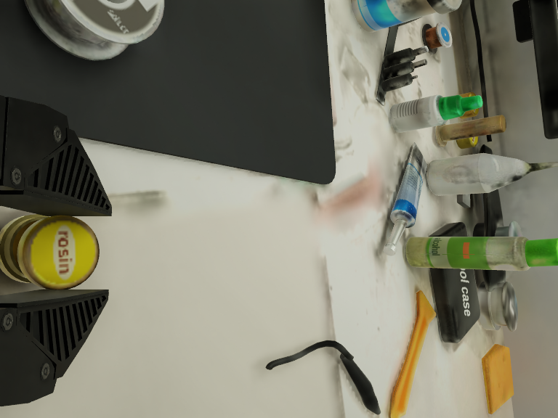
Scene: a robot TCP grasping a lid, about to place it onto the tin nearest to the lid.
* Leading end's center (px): (56, 252)
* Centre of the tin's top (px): (43, 248)
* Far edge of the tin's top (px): (74, 246)
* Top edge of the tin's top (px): (42, 216)
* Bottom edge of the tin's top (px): (44, 279)
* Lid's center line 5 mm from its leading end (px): (61, 252)
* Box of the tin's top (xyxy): [9, 216, 74, 279]
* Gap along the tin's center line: 13 mm
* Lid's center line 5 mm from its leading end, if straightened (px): (62, 252)
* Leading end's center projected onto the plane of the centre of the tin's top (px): (44, 253)
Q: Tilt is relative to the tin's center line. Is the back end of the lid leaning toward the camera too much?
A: Yes
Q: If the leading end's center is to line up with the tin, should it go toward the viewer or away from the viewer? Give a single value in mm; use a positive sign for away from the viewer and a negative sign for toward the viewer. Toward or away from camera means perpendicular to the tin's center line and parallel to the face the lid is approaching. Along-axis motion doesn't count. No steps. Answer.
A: 0
